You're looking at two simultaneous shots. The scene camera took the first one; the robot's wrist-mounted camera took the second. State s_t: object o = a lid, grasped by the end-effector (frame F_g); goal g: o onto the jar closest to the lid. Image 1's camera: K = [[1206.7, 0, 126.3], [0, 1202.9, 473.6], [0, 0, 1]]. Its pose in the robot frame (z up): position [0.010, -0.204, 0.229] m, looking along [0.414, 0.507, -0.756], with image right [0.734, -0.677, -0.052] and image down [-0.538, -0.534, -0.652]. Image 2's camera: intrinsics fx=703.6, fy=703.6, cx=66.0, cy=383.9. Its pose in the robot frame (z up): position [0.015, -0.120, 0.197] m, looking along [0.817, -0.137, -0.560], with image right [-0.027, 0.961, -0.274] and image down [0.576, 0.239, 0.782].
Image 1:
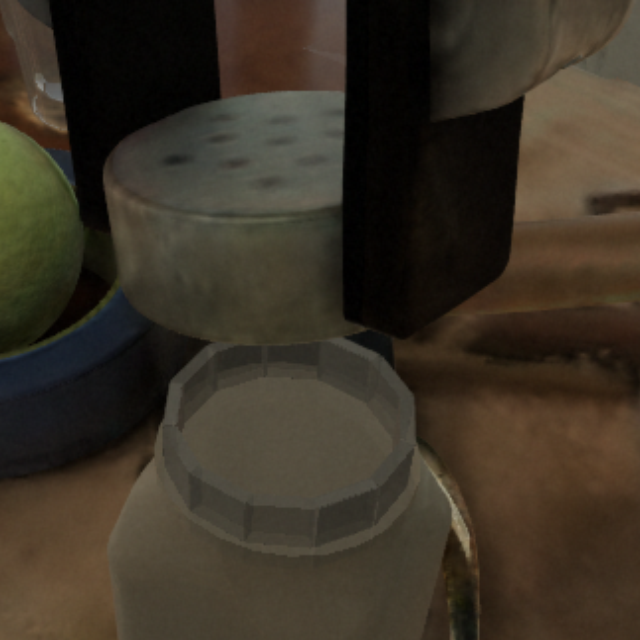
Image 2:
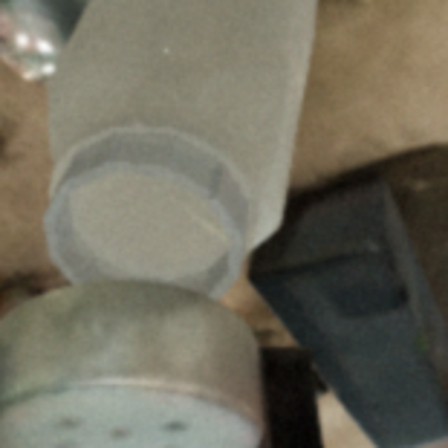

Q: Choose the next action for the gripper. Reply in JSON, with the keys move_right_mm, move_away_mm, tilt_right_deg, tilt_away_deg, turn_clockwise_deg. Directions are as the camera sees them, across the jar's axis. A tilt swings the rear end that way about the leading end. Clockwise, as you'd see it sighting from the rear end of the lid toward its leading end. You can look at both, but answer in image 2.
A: {"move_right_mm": -2.2, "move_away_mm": 0.7, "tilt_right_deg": -13, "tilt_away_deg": -4, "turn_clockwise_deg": 0}
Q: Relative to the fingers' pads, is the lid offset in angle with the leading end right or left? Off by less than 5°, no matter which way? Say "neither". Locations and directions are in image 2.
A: neither
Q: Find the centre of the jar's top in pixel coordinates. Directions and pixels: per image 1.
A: [289, 411]
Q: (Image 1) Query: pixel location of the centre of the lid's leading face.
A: [283, 267]
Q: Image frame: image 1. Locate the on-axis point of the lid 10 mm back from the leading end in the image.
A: [278, 192]
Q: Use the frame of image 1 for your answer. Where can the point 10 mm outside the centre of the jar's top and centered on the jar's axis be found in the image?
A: [293, 359]
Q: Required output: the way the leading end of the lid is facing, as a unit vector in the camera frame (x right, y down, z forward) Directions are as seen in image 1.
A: [0.13, 0.80, 0.58]
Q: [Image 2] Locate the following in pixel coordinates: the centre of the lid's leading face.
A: [120, 358]
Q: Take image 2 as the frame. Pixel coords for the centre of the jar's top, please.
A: [140, 248]
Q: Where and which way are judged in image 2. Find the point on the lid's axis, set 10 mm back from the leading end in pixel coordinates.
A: [119, 416]
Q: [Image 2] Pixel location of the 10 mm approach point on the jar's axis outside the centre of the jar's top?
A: [127, 289]
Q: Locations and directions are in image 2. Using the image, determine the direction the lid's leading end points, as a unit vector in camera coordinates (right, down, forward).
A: [0.06, -0.86, 0.50]
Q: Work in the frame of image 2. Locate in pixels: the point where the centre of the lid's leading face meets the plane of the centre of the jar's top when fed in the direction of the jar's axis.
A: [153, 249]
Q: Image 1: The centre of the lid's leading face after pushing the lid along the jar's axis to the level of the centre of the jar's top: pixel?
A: [274, 404]
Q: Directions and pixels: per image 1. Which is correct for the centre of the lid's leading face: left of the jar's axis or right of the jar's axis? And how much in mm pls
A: 2.1 mm left
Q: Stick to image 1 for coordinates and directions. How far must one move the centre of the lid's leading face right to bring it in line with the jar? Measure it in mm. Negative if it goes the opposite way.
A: 2.1
